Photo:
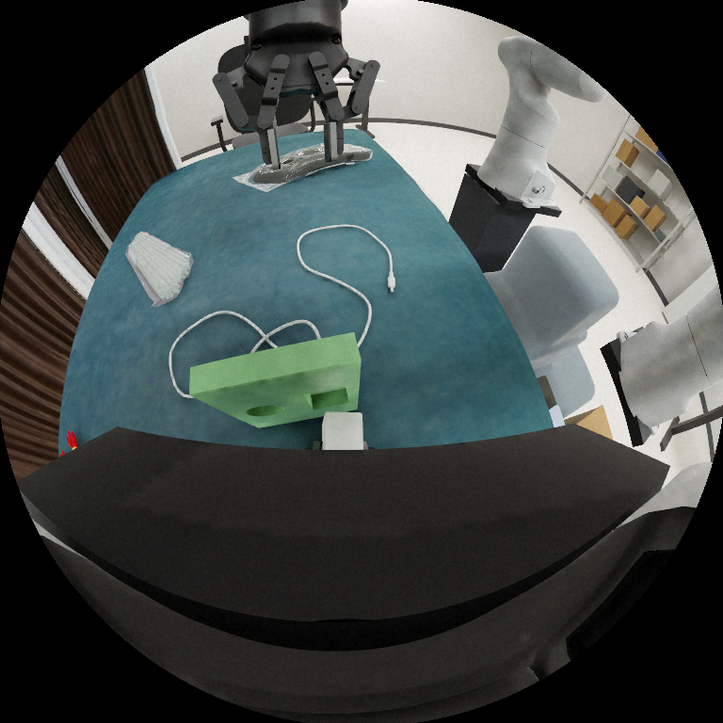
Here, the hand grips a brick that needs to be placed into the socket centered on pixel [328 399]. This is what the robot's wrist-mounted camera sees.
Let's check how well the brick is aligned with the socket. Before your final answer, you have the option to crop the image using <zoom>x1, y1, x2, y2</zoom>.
<zoom>260, 350, 380, 470</zoom>
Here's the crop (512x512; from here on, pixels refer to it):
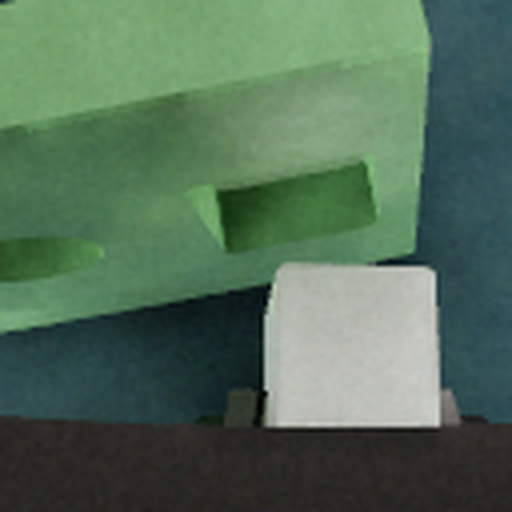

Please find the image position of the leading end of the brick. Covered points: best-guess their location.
[343, 289]

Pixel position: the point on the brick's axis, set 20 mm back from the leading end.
[344, 397]

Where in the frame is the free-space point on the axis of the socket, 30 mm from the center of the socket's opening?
[328, 388]

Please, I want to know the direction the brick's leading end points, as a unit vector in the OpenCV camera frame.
[-0.03, -0.91, 0.42]

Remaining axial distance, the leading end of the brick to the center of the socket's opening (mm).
10.2 mm

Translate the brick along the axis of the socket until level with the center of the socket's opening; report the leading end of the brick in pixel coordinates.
[331, 236]

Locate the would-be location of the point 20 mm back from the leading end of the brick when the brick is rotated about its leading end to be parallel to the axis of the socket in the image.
[365, 395]

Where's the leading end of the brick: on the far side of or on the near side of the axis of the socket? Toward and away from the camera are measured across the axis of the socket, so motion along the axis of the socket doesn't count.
Far side

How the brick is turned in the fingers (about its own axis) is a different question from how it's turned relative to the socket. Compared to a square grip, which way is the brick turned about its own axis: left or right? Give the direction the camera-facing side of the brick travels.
Right

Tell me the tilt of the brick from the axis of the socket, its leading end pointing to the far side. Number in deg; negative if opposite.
2

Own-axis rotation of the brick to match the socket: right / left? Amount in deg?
Left, 9 degrees

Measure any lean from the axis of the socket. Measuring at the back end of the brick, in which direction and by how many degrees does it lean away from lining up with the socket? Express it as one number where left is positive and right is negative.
+11°
